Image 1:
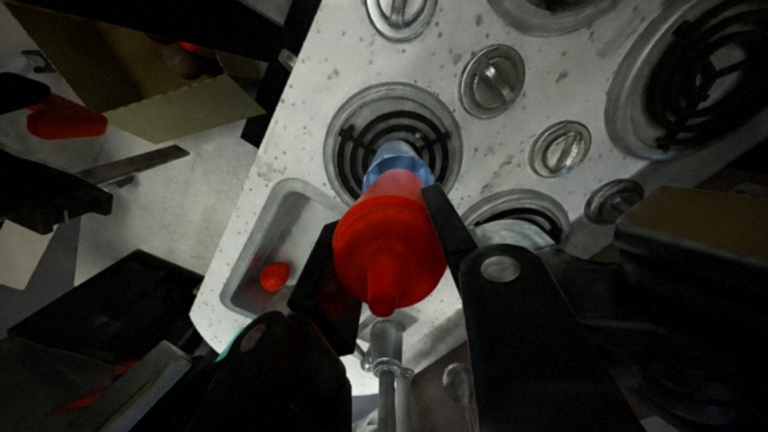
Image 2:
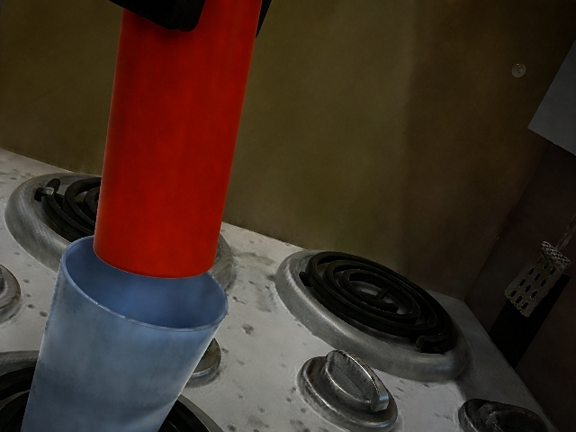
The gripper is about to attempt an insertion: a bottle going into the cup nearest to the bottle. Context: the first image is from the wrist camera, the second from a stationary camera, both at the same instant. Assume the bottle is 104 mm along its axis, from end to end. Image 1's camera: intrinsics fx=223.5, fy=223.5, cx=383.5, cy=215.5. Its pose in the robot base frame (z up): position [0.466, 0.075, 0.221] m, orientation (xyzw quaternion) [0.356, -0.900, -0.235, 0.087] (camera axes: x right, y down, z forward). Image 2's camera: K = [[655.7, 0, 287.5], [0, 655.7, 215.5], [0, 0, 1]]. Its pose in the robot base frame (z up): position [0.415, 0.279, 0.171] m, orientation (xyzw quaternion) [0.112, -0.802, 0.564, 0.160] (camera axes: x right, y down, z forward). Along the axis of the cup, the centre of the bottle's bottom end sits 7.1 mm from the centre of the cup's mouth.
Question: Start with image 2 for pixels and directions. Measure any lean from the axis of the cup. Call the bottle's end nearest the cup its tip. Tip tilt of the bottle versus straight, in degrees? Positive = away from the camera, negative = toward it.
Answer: -5.9°
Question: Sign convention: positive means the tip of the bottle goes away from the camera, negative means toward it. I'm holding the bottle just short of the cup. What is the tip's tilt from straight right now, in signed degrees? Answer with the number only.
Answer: -5.9
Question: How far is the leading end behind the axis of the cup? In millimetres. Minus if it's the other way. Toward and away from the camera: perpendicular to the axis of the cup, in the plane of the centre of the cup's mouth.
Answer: -0.5
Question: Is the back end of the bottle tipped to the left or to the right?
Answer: left
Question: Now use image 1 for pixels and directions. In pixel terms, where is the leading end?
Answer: (397, 194)
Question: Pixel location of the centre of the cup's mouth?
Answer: (398, 190)
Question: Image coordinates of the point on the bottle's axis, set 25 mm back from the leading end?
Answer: (396, 204)
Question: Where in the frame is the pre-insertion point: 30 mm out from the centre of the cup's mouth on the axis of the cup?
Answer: (401, 211)
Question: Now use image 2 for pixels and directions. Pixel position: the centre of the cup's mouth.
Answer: (148, 279)
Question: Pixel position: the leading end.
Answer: (154, 257)
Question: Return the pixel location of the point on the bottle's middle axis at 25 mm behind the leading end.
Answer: (167, 170)
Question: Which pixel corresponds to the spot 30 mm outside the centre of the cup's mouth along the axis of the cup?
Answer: (183, 185)
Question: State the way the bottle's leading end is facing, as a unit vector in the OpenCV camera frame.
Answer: [-0.19, 0.95, 0.24]
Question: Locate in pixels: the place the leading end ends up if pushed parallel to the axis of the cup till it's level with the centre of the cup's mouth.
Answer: (145, 279)
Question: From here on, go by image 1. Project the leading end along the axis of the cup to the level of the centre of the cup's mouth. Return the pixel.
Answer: (397, 190)
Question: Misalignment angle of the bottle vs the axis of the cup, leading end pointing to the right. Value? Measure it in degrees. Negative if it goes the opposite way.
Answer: 2.9
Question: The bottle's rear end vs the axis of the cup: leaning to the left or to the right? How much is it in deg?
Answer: Left, 2.9°
